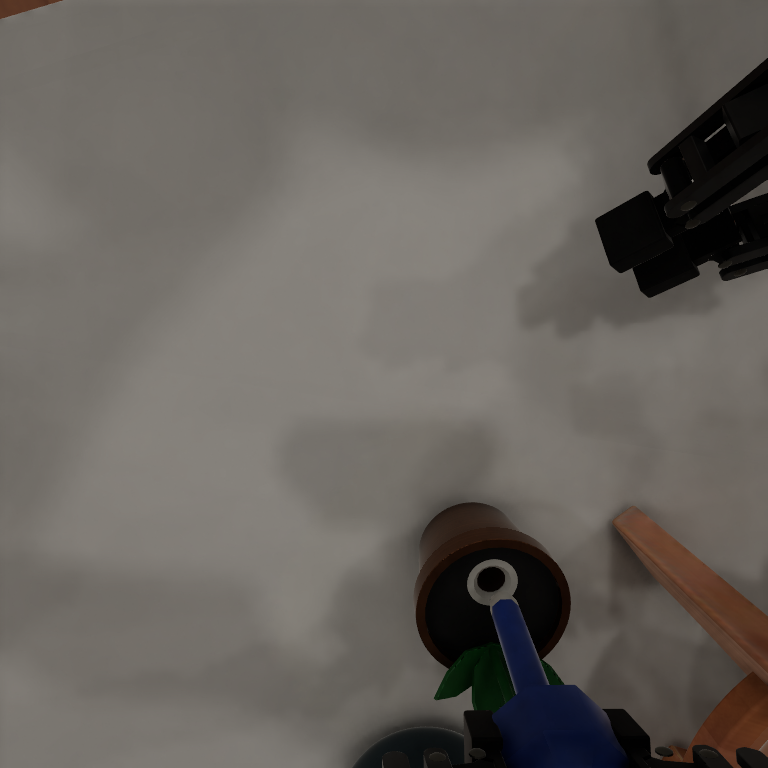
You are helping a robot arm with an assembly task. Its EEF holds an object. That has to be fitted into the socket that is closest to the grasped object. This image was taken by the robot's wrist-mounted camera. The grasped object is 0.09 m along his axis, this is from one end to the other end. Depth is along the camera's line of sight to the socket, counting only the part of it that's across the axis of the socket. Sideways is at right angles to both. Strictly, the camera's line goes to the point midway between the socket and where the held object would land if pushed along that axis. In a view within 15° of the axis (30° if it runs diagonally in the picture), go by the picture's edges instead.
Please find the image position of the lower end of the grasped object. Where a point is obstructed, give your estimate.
x=501, y=600
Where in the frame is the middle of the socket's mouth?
x=492, y=582
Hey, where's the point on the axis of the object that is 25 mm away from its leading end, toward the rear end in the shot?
x=516, y=641
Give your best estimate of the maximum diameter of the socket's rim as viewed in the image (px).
35
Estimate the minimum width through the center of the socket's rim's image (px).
31
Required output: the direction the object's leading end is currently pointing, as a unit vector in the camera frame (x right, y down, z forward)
[-0.01, -0.22, 0.97]
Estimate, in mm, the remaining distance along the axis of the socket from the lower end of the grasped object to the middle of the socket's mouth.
24.2 mm
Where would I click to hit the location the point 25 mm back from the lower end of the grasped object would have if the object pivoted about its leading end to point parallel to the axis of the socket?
x=519, y=641
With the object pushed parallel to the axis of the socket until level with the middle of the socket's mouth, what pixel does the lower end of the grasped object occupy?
x=487, y=568
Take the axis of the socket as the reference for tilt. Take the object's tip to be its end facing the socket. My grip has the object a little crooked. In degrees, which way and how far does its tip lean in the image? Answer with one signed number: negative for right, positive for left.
-2.6°
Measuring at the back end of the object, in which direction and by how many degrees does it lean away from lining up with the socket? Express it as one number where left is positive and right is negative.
+2.6°
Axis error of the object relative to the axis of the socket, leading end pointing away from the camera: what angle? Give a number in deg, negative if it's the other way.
1.2
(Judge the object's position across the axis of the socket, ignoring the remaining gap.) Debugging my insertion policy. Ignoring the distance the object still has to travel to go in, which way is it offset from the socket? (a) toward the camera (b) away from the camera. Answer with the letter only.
a
